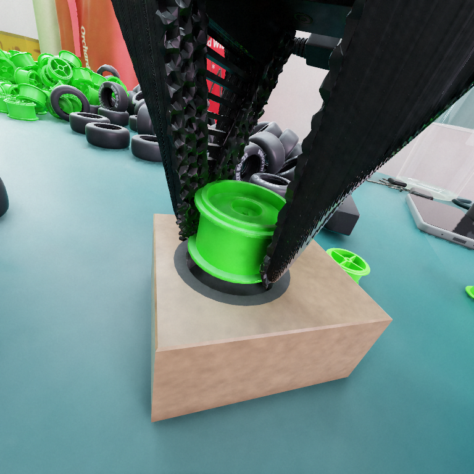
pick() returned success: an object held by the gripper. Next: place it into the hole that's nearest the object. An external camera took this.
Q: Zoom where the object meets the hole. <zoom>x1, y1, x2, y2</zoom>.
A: <zoom>140, 150, 340, 350</zoom>
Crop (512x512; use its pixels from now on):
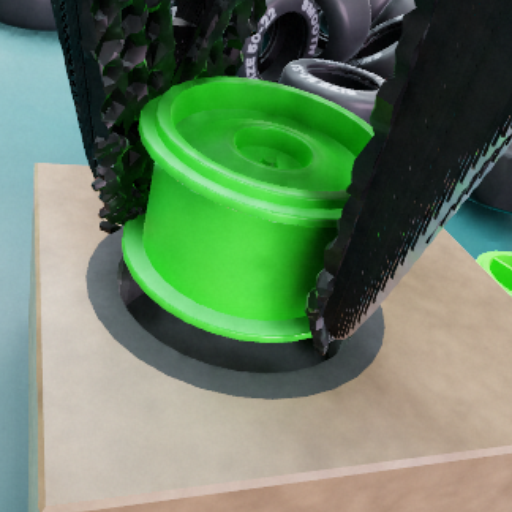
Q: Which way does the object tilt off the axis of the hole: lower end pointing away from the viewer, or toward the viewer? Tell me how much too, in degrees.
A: 4° away
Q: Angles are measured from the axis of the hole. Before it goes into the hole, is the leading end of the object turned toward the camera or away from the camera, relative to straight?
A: away
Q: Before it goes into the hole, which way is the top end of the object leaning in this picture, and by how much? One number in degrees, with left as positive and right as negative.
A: -2°
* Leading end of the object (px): (240, 261)
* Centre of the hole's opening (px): (239, 284)
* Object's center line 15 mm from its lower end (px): (265, 174)
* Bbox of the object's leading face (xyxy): [122, 195, 353, 350]
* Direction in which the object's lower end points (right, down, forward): [-0.23, 0.80, 0.56]
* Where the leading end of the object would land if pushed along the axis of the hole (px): (234, 286)
